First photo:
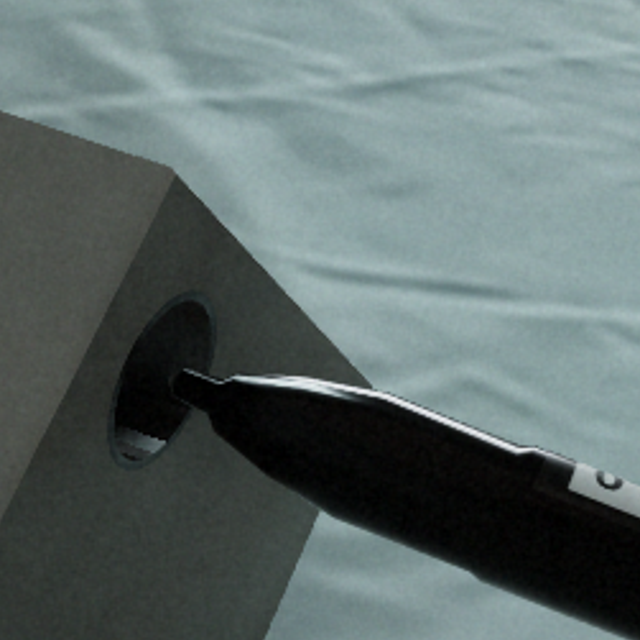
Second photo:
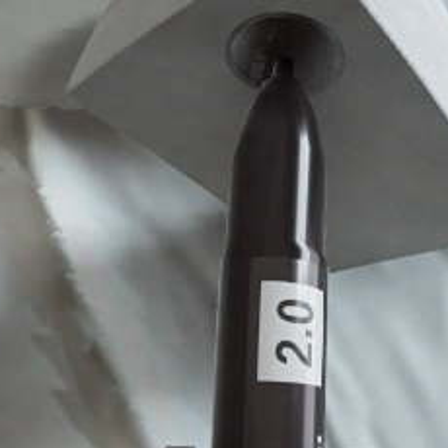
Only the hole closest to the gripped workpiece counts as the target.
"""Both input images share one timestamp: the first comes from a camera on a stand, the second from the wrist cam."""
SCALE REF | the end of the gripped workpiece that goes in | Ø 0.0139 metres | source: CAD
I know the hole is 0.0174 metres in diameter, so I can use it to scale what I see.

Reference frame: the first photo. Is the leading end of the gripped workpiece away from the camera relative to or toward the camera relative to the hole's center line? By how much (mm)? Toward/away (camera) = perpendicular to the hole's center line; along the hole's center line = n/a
toward, 0.2 mm

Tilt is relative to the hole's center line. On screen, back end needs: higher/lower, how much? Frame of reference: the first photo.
Higher, 2.1°

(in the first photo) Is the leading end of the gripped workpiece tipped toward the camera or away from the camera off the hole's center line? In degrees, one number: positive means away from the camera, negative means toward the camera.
-9.9

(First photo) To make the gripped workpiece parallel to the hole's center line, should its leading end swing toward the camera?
no

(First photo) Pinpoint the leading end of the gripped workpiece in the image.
[167, 377]

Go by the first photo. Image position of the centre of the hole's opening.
[165, 380]

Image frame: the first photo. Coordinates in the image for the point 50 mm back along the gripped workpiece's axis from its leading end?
[612, 555]

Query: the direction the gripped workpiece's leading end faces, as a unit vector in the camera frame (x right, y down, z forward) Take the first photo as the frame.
[-0.93, -0.37, -0.02]

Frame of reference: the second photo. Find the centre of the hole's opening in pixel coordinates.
[284, 57]

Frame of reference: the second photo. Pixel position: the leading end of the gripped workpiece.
[285, 57]

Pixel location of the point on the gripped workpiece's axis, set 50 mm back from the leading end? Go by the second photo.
[270, 349]

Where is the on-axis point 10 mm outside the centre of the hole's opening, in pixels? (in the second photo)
[275, 97]

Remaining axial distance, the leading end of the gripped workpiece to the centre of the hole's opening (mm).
0.3 mm

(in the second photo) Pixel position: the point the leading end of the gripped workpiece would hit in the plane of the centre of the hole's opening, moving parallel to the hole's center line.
[285, 56]

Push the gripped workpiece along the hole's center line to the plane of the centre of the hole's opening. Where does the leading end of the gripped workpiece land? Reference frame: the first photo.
[165, 377]

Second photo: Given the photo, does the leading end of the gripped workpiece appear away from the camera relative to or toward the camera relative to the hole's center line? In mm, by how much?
toward, 0.4 mm
